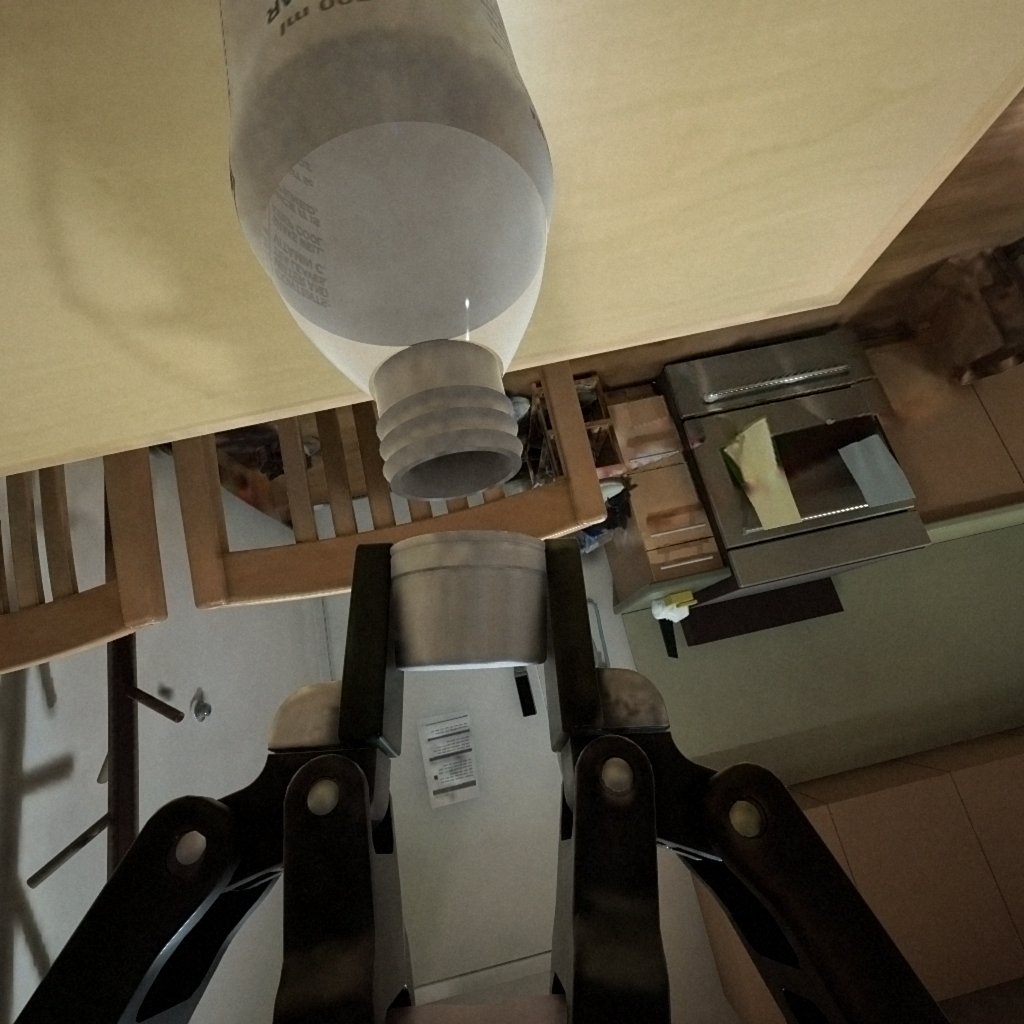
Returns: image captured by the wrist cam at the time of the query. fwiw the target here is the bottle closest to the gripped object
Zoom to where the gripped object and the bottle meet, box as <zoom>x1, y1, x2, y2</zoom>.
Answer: <zoom>250, 410, 590, 750</zoom>
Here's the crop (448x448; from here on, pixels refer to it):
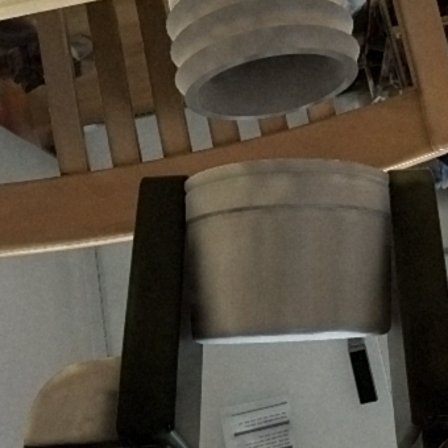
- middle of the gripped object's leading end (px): (289, 185)
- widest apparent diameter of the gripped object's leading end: 210 px
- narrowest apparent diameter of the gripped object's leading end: 50 px
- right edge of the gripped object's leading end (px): (392, 181)
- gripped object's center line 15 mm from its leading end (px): (291, 281)
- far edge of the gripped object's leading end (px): (293, 206)
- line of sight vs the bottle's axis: 68°
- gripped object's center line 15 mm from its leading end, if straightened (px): (308, 279)
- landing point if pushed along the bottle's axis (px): (276, 120)

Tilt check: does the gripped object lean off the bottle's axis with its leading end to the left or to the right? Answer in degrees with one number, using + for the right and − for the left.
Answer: 10

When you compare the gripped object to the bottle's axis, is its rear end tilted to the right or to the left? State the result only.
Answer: left

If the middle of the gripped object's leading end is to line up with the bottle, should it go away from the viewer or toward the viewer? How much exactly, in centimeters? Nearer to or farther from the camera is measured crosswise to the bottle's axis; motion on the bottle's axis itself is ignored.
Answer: 1.4 cm toward

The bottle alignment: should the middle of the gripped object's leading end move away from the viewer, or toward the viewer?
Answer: toward
